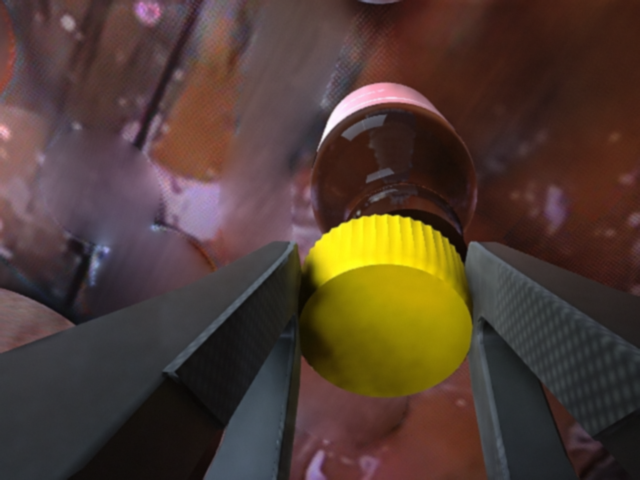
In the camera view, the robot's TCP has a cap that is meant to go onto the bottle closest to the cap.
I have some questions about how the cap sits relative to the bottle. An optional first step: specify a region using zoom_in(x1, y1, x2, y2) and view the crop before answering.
zoom_in(240, 120, 520, 400)
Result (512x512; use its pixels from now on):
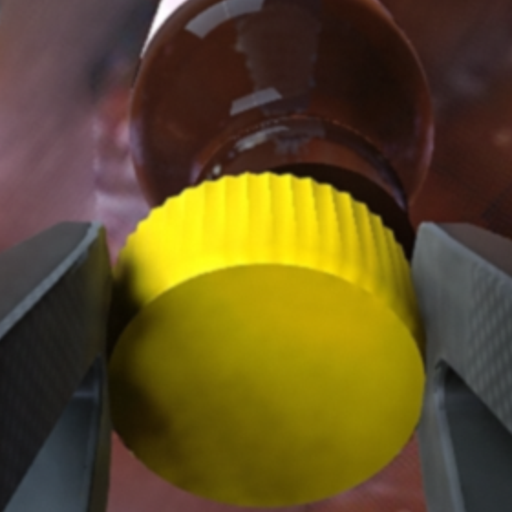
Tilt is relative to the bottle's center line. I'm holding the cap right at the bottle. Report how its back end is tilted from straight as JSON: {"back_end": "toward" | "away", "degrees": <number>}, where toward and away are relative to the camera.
{"back_end": "away", "degrees": 10}
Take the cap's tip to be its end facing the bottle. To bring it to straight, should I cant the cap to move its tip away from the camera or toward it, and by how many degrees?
Tip away from the camera, 10°
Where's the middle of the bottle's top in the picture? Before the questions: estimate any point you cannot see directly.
(304, 271)
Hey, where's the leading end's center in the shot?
(258, 304)
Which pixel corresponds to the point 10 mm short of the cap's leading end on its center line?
(262, 367)
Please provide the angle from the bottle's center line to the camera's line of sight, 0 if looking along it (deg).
25°
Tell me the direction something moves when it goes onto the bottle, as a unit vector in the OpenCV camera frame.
[0.07, -0.36, 0.93]
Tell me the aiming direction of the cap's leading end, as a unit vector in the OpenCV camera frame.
[0.07, -0.52, 0.85]
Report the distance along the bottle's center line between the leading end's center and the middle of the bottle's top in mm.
8.5 mm
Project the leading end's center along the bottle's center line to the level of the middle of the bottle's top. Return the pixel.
(256, 271)
